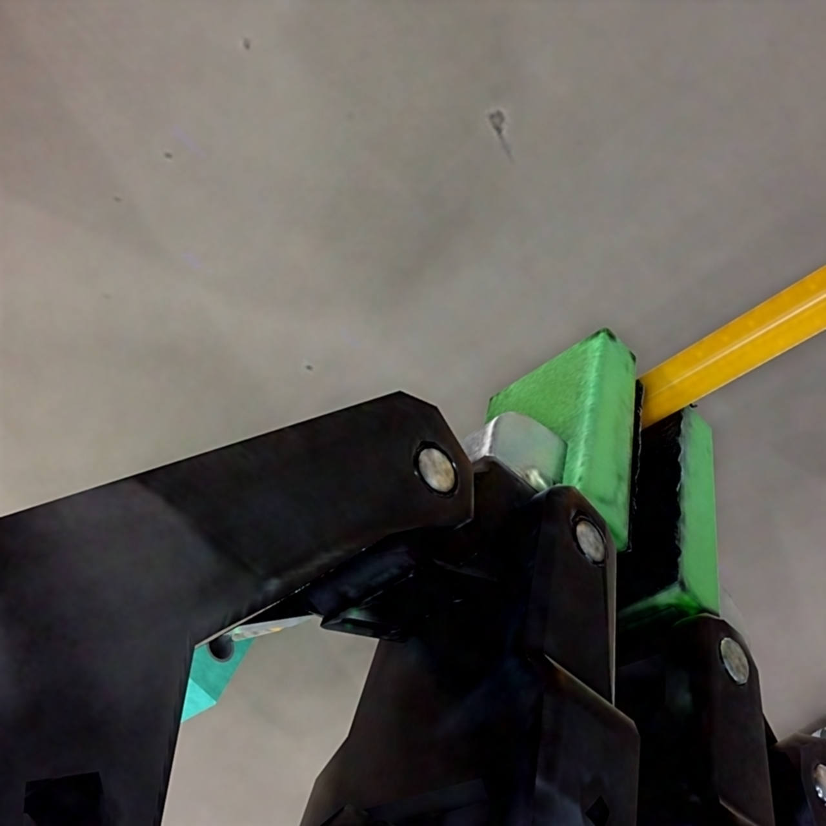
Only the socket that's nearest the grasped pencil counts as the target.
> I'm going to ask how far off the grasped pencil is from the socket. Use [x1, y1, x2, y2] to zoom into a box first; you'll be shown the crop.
[170, 600, 270, 700]
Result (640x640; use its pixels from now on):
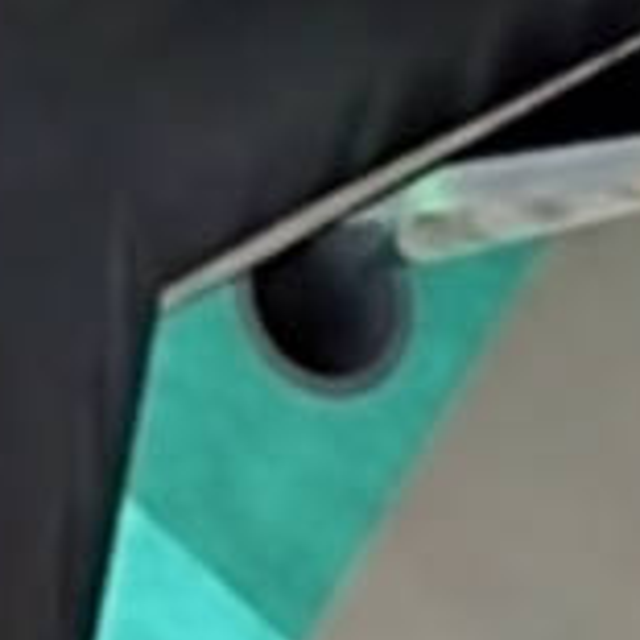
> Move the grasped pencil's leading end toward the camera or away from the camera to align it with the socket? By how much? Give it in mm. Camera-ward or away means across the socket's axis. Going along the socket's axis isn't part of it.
away, 0.3 mm
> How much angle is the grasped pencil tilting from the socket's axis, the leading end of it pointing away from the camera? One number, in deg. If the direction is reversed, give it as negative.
+5
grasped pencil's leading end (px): (363, 268)
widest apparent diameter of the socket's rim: 175 px
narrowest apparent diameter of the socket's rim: 140 px
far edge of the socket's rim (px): (384, 258)
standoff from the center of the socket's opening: 2.9 mm
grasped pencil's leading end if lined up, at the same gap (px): (370, 266)
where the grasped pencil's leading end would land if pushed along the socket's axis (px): (317, 295)
